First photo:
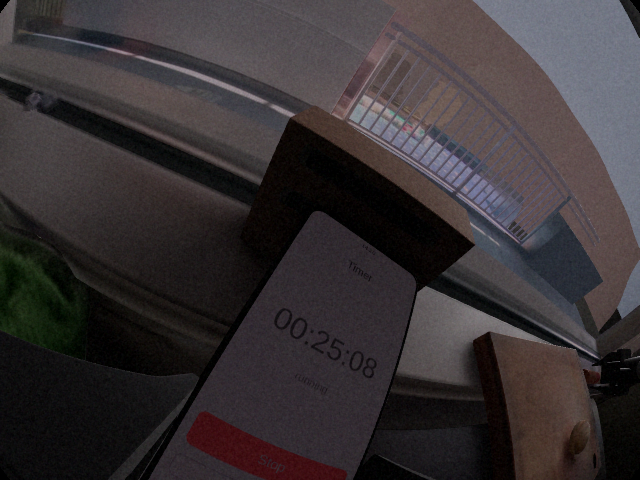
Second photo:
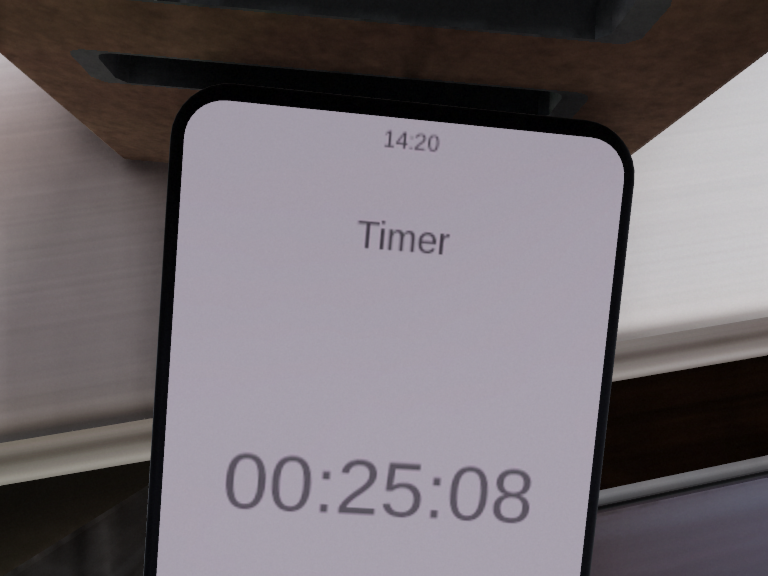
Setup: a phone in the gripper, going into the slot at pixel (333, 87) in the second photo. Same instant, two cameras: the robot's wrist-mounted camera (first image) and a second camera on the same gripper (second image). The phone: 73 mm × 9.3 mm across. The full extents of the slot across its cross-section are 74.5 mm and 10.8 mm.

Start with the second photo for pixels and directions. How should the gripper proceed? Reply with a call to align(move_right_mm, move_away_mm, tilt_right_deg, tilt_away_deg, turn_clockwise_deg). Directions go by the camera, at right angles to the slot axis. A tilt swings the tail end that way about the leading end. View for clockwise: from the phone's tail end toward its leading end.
align(-12.9, 4.0, 0, -11, -3)
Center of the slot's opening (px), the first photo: (345, 232)
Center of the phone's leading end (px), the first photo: (366, 244)
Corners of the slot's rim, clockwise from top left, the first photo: (291, 189), (404, 262), (392, 272), (284, 203)
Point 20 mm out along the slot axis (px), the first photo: (335, 255)
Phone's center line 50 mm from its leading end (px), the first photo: (333, 325)
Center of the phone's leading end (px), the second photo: (411, 106)
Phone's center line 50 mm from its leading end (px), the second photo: (384, 412)
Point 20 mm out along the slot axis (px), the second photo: (323, 204)
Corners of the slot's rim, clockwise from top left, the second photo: (93, 51), (565, 92), (546, 118), (119, 82)
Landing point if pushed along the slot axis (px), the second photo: (413, 83)
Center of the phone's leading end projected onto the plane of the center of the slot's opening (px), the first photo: (368, 240)
